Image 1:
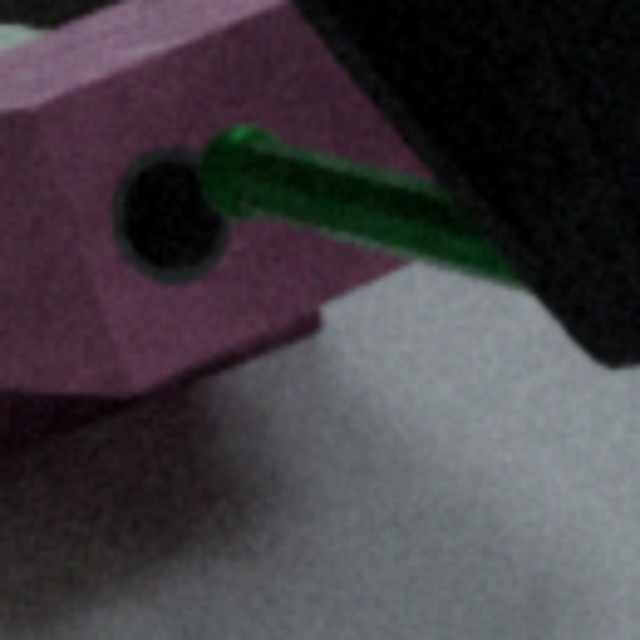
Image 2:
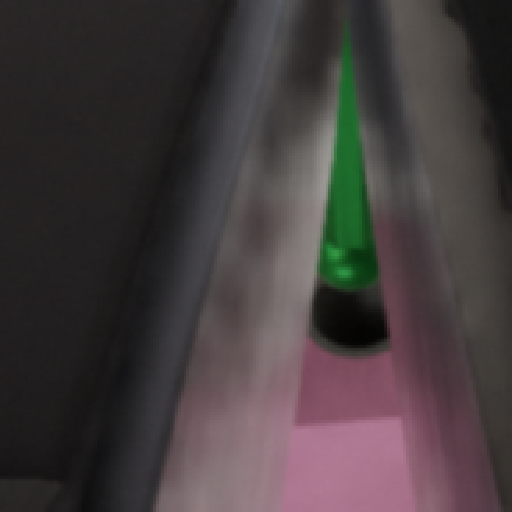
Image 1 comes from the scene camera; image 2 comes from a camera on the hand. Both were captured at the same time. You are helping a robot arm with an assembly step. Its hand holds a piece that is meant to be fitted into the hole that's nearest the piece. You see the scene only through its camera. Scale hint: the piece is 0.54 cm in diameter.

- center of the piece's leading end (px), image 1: (220, 166)
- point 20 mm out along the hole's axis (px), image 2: (348, 107)
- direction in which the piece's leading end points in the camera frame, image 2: [0.03, 0.89, 0.46]
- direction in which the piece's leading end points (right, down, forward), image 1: [-0.59, -0.22, 0.78]
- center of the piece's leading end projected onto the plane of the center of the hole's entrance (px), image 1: (163, 168)

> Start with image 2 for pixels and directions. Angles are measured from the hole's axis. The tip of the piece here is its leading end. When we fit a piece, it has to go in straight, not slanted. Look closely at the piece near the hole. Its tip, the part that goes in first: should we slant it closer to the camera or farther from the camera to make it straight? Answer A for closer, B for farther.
B

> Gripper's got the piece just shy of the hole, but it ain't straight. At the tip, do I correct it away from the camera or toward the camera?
Away

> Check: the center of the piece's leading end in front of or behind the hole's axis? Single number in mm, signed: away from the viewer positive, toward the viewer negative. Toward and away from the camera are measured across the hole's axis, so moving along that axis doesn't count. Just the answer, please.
-3
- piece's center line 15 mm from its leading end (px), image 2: (345, 93)
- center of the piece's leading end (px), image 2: (351, 280)
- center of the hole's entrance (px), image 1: (173, 215)
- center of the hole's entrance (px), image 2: (356, 309)

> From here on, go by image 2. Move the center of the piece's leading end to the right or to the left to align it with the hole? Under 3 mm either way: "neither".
neither
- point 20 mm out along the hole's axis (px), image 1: (352, 212)
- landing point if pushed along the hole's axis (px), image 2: (354, 342)

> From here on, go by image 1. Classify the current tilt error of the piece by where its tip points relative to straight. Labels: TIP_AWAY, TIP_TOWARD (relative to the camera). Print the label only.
TIP_TOWARD

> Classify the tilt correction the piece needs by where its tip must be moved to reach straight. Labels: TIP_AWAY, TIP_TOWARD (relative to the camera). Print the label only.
TIP_AWAY
